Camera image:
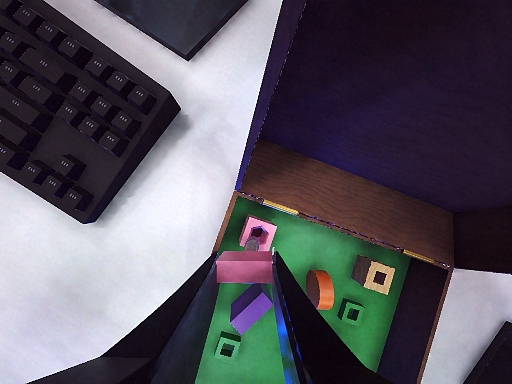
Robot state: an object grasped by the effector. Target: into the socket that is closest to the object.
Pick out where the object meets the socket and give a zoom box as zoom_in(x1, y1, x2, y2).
zoom_in(200, 200, 300, 300)
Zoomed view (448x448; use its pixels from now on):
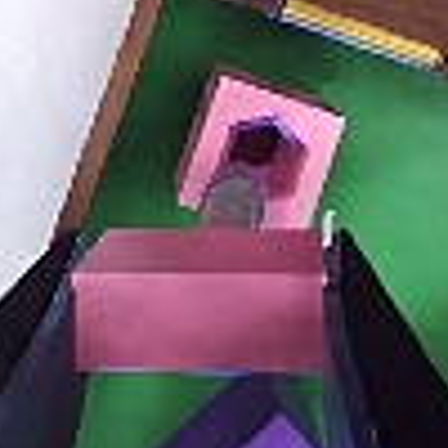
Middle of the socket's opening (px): (262, 160)
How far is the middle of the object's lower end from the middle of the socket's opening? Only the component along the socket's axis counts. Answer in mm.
Can't tell exactly from nearly end-on: probably 0 to 5 mm. A look from the side would help.
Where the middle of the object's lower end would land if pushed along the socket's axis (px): (236, 188)
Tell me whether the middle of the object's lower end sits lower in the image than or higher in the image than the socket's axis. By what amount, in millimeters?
5.3 mm lower
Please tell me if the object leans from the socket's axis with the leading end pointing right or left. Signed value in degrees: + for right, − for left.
9
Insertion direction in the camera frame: [-0.10, 0.02, 0.99]
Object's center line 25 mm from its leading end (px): (225, 229)
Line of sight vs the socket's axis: 14°
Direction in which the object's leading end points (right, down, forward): [0.05, 0.03, 1.00]
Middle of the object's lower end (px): (236, 191)
